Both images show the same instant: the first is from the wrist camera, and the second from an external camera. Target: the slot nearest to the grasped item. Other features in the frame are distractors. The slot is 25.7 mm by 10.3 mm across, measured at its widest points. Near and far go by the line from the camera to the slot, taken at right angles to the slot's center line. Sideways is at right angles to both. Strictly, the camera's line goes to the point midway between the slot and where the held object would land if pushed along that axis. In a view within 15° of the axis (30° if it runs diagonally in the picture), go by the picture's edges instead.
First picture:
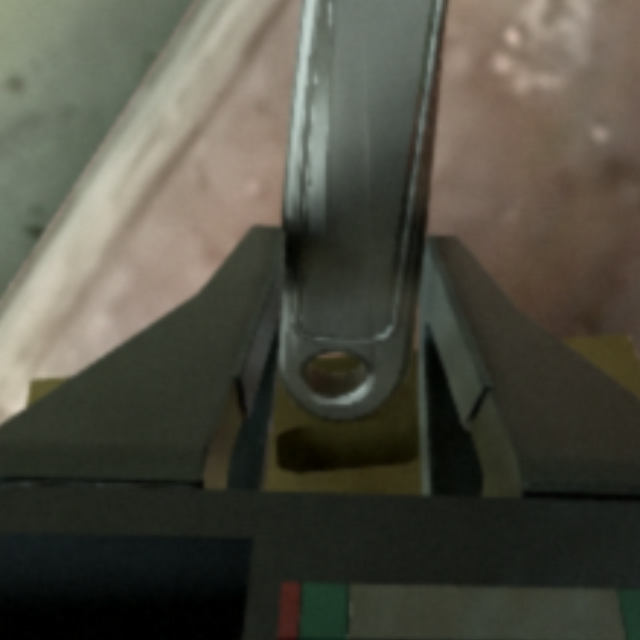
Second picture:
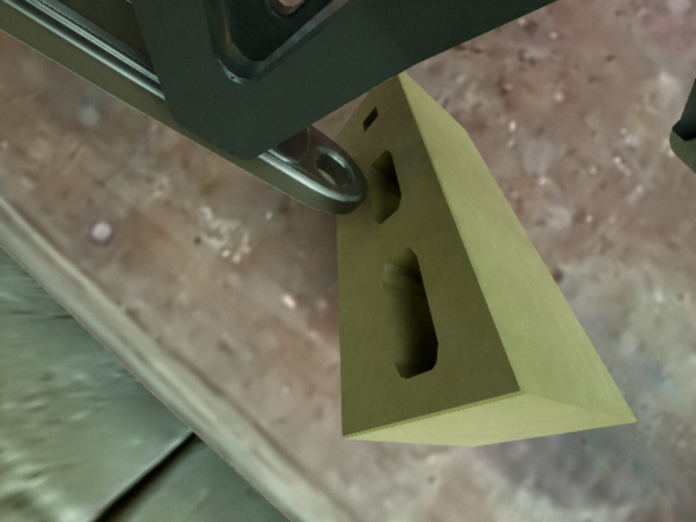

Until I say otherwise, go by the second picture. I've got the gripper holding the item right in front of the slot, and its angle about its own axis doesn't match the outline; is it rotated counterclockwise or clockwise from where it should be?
It's rotated 5° clockwise from where it should be.
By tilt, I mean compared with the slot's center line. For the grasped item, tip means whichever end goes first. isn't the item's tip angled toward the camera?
yes
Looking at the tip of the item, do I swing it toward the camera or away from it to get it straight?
Away
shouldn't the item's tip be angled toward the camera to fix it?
no
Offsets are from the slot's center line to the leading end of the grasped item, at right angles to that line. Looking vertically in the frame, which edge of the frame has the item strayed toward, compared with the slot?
The bottom edge
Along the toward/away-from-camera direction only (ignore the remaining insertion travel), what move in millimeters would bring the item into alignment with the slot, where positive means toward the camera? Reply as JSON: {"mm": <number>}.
{"mm": 0.8}
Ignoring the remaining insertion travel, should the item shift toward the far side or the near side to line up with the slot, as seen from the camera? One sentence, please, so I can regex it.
It should shift toward the near side.
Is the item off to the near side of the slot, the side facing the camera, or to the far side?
far
